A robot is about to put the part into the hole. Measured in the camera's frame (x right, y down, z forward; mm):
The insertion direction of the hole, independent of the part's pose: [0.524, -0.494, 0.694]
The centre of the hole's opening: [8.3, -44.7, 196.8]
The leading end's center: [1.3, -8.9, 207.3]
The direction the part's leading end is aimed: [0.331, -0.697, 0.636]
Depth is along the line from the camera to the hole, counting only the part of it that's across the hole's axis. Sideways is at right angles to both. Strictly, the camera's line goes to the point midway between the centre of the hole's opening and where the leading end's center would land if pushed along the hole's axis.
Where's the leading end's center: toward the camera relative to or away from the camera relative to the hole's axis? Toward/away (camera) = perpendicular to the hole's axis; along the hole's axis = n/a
away
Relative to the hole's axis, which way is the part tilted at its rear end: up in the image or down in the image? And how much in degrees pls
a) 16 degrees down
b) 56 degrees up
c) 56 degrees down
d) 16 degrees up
a
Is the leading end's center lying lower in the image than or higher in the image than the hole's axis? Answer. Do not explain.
lower
